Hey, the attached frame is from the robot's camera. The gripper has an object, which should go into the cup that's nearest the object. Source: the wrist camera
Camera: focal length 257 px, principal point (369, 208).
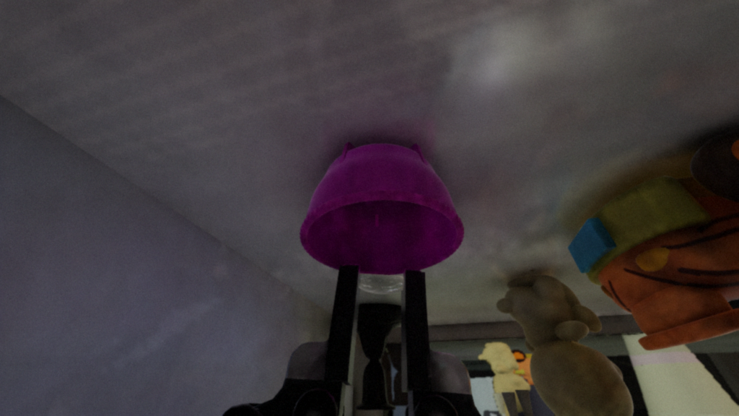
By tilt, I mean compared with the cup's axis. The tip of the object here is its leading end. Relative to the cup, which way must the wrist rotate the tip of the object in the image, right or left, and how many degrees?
Left, 4 degrees

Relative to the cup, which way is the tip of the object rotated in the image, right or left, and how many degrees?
Right, 4 degrees

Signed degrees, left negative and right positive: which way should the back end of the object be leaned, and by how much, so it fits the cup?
+4°

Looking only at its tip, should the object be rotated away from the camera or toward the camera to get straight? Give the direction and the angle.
Away from the camera, 22°

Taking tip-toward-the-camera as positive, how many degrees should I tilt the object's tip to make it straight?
-22 degrees

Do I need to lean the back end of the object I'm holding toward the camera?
Yes.

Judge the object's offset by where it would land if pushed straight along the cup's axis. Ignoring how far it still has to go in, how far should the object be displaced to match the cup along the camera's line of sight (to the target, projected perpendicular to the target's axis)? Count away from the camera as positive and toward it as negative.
-15.4 mm

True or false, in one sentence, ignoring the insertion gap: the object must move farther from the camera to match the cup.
False, it must not move farther from the camera.

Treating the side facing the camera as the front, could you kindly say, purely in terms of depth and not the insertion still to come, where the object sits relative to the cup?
Behind it
